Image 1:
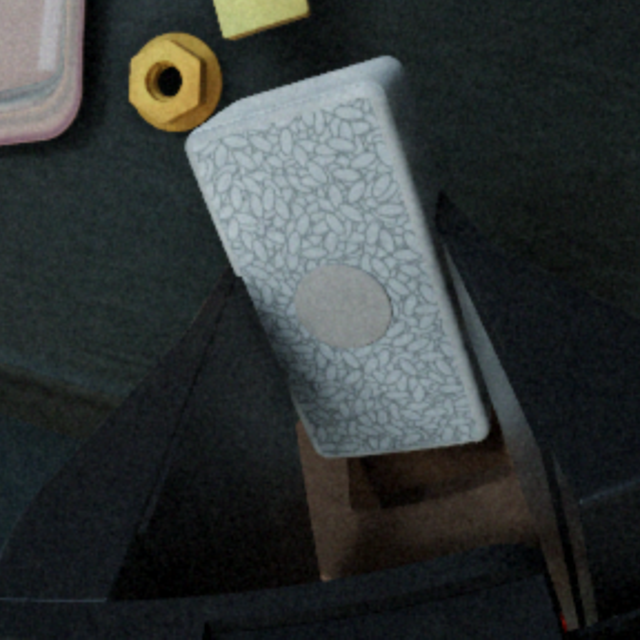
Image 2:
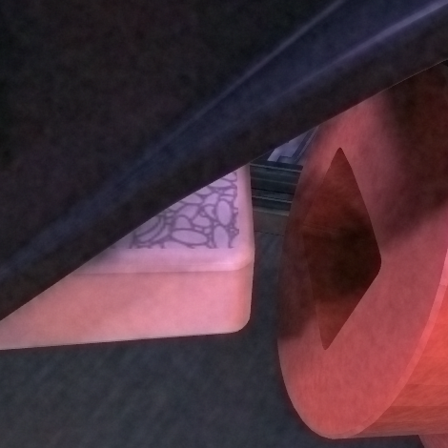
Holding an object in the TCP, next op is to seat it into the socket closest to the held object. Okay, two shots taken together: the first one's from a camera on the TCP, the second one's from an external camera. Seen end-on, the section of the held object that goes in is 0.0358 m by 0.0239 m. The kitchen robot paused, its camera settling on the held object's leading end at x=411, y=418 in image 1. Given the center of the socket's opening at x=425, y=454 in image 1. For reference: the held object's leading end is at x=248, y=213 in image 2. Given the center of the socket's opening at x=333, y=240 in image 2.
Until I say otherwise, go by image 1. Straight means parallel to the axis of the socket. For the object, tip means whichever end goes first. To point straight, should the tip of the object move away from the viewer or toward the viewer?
away
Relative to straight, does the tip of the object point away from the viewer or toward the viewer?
toward
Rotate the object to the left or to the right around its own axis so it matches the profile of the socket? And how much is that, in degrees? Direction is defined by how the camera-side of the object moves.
Right, 12 degrees
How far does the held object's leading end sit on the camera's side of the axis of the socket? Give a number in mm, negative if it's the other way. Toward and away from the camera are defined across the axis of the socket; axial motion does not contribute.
1.7
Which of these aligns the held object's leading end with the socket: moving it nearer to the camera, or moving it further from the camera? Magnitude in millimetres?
Further, 1.7 mm
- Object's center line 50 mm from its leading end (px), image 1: x=331, y=205
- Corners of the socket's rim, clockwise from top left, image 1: x=345, y=431, x=493, y=394, x=516, y=477, x=350, y=516
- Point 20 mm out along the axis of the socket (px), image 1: x=405, y=404
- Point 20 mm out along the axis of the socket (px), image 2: x=228, y=217
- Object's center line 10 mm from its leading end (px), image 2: x=185, y=211
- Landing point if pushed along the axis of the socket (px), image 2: x=336, y=233
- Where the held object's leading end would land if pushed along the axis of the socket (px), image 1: x=428, y=460
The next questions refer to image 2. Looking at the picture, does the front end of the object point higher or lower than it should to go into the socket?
higher
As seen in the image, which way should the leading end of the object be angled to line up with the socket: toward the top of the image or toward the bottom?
bottom
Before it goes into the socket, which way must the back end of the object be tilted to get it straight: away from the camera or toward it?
The back end must be tilted 7° toward the camera.
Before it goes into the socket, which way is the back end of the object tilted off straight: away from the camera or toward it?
The back end is tilted 7° away from the camera.
